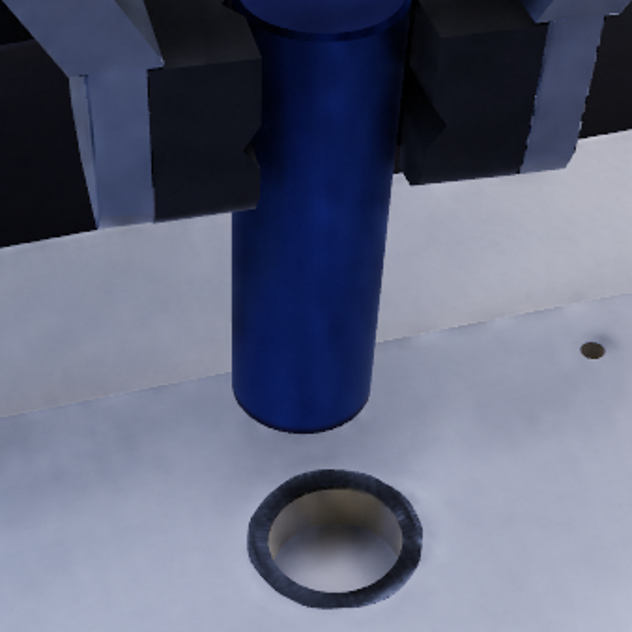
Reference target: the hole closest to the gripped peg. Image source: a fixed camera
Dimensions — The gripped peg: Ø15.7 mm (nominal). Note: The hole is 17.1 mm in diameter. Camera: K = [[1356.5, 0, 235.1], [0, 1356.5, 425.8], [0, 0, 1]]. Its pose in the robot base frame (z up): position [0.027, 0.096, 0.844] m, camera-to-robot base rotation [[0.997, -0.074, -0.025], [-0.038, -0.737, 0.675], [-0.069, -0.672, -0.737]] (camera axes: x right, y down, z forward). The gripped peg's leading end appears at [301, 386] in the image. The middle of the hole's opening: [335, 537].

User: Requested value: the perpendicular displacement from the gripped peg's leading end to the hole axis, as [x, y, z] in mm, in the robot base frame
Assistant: [3.4, -0.9, 0.0]
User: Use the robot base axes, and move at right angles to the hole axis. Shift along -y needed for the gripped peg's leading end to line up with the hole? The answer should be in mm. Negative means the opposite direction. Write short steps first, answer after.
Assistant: Move right ≈ 3.4 mm, along [1.00, -0.05, 0.00]
Move farther from the camera ≈ -0.7 mm, along [0.05, 1.00, 0.00]
y: 3.4 × -0.05 + -0.7 × 1.0 = -0.9 mm
=> 0.9
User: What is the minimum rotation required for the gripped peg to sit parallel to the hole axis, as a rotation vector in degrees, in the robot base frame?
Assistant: [0, -4, 0]
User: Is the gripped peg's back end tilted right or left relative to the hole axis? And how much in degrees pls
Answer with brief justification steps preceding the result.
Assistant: Leading end at [301, 386]
30 mm back along its center line: [311, 169]
If it were straight, that would be at [290, 171]
The difference has a component of 21.2 px right
At about 10.34 px/mm, that's 21.2 / 10.34 = 2.1 mm
Its back end leans asin(2.1 / 30) = 4° that way, so its leading end points left
=> Right, 4°
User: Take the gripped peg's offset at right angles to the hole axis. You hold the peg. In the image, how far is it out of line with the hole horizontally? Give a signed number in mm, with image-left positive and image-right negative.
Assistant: +3.4 mm
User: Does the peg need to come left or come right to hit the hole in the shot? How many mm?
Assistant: Right, 3.4 mm
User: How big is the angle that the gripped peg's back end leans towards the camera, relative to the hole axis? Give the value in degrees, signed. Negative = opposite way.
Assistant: 0
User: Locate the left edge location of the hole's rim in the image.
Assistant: [267, 539]
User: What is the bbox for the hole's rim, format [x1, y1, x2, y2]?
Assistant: [267, 485, 402, 592]
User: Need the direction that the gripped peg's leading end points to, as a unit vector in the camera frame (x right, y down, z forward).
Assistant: [0.00, 0.68, 0.74]
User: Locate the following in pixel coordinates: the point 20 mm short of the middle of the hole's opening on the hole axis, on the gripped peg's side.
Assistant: [332, 432]
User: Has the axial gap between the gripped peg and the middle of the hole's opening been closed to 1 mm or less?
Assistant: No
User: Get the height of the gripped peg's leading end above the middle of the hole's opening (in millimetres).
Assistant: 27.3 mm
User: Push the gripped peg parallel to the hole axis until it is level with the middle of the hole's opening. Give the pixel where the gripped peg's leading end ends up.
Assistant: [308, 533]
